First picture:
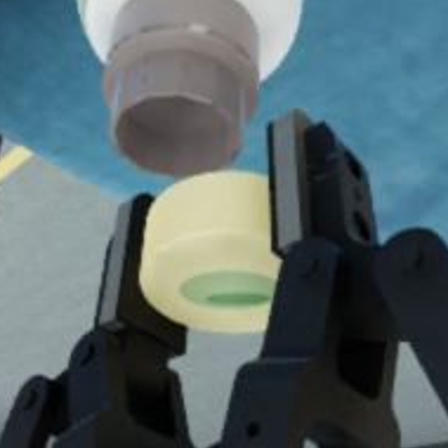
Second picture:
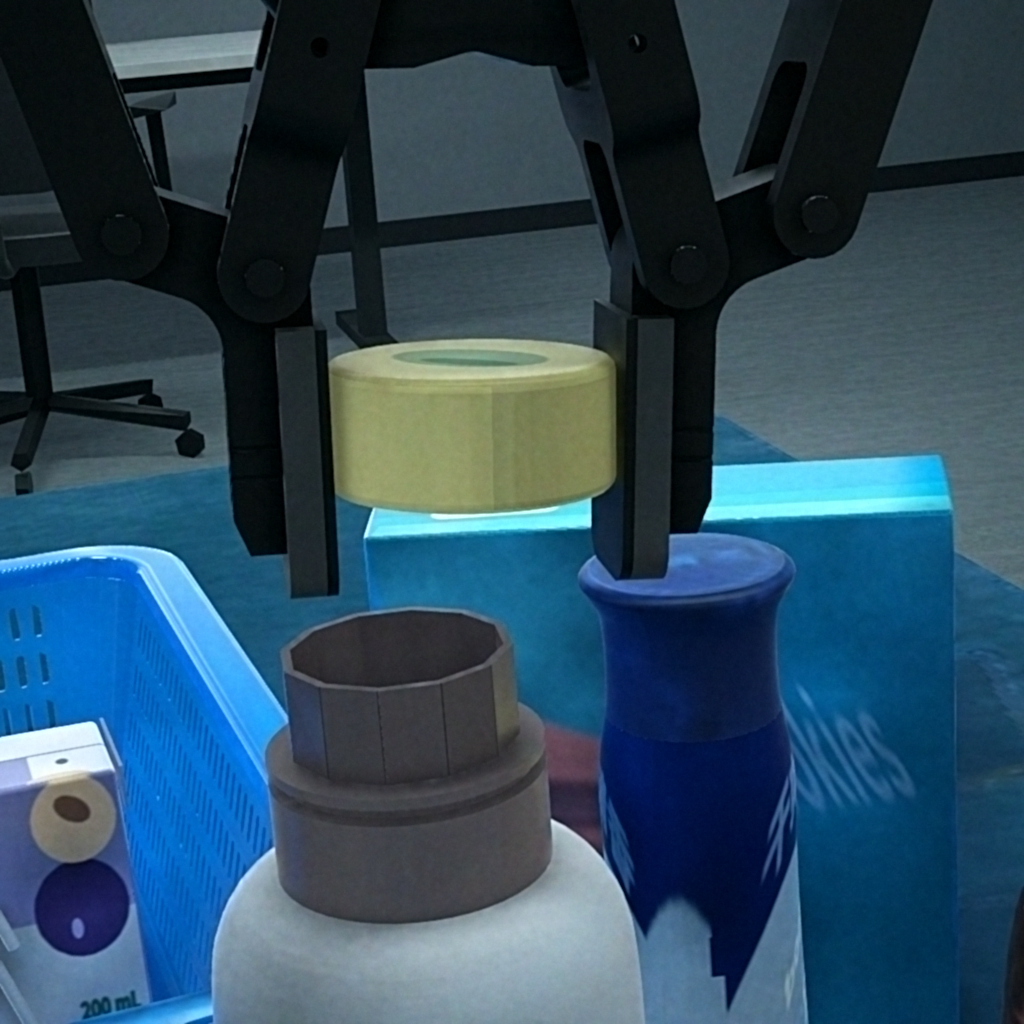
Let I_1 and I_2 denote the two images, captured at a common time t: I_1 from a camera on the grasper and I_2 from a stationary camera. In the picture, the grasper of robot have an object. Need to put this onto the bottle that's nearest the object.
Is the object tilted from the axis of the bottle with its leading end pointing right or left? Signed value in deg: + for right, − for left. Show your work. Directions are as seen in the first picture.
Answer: Leading end at x=232, y=226
10 mm back along its center line: x=231, y=261
If it were straight, that would be at x=230, y=263
The difference has a component of 0.2 px right
At about 4.4 px/mm, that's 0.2 / 4.4 = 0.0 mm
Its tail end leans asin(0.0 / 10) = 0° that way
Answer: 0
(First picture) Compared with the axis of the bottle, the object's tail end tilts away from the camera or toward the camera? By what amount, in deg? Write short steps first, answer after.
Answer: If it were straight, the object would be seen about 57° from end-on
It's seen about 52° from end-on
Its tail end leans 57 - 52 = 5° toward the camera, so its leading end points away from the camera
Answer: Toward, 5°
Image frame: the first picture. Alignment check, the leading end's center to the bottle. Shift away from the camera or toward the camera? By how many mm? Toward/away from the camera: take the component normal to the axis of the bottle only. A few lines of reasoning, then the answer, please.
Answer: The first picture: leading end at x=232, y=226, bottle at x=176, y=139
The second picture: leading end at x=472, y=485, bottle at x=395, y=646
Let g be the gap along the axis, d the offset away from the first picture's camera, and s the offset to the right in the first picture
s ≈ 15.2 mm
In the first picture it looks 18.6 mm out along the axis: 0.77 g + 0.64 d - 0.04 s = 18.6
In the second picture it looks 21.4 mm out along the axis: 0.94 g - 0.28 d - 0.21 s = 21.4
Solving: g = 25.8 mm, d = -1.1 mm
Answer: Away, 1.1 mm
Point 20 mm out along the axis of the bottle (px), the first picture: x=169, y=203
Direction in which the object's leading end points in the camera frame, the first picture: [0.04, -0.81, 0.58]
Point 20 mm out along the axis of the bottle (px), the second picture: x=383, y=516
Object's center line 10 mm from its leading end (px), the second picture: x=470, y=414
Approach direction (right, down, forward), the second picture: [0.07, 0.95, 0.29]
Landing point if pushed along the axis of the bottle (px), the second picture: x=485, y=658
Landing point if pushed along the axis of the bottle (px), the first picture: x=235, y=140
